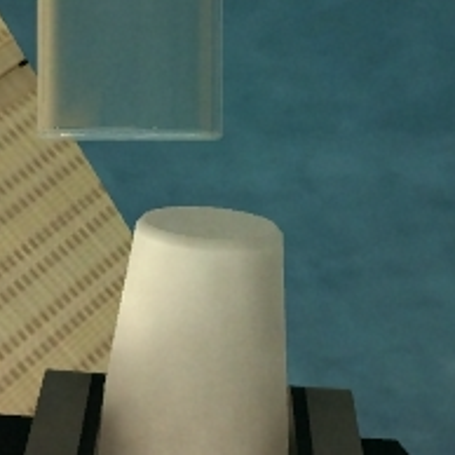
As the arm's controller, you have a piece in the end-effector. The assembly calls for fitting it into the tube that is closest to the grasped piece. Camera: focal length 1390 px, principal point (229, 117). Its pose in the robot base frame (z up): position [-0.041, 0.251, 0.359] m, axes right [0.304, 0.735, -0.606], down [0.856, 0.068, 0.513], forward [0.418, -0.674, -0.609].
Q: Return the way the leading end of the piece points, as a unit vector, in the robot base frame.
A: [-0.88, 0.10, -0.46]

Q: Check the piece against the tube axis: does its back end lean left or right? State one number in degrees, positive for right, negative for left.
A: -4

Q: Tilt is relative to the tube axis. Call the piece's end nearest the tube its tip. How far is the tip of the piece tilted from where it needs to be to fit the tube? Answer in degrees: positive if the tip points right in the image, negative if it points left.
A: +4°

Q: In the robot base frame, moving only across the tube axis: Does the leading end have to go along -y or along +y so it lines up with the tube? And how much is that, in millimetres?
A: -y, 16.4 mm

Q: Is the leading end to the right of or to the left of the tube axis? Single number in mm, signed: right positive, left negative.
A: 8.7

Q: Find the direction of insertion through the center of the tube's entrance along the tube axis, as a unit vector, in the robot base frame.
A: [-0.85, -0.08, -0.53]

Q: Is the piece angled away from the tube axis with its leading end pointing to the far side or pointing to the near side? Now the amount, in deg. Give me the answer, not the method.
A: near side, 10 degrees

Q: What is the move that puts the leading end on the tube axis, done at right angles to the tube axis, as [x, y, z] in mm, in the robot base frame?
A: [3.3, -16.4, -2.8]
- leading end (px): (210, 222)
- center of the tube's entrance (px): (129, 139)
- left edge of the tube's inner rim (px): (47, 139)
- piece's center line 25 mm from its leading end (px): (190, 451)
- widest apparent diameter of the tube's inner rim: 165 px
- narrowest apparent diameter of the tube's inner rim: 2 px
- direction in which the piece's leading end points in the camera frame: [0.08, -0.98, -0.16]
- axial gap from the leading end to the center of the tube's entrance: 8.5 mm
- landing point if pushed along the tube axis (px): (210, 139)
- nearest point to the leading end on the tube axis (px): (129, 214)
